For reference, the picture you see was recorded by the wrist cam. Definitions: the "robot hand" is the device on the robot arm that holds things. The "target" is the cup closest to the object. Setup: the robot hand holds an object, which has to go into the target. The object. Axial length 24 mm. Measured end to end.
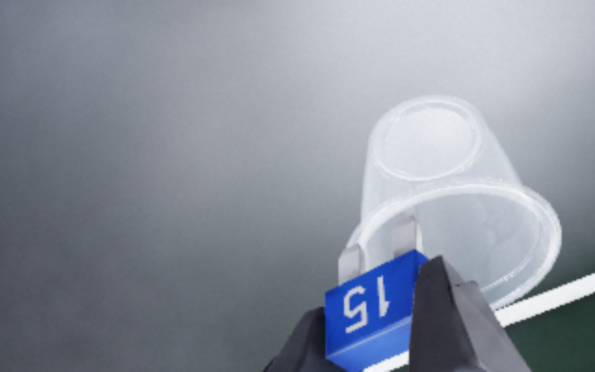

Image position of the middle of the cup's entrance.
(453, 260)

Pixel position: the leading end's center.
(377, 232)

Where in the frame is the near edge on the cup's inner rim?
(444, 197)

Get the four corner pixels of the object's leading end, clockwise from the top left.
(339, 249), (412, 211), (416, 215), (344, 252)

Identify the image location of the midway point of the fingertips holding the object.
(381, 289)

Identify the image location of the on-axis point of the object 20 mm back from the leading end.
(384, 328)

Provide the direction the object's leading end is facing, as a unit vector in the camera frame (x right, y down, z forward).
[-0.03, -0.80, 0.60]

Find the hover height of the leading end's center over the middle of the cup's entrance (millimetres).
7 mm

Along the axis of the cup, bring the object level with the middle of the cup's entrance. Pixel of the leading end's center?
(373, 205)

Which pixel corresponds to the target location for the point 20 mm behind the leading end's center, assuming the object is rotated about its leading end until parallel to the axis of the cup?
(391, 324)

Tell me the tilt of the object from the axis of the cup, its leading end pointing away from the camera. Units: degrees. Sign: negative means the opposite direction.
-2

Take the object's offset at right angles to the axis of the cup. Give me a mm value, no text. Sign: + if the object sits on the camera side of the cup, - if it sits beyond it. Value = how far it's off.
20

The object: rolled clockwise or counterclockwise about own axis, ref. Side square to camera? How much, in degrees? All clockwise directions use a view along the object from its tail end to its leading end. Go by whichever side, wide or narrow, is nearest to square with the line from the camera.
counterclockwise, 35 degrees

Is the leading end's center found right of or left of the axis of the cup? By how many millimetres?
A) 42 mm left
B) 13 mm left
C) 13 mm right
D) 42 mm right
B

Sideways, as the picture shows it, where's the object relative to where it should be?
Too far left
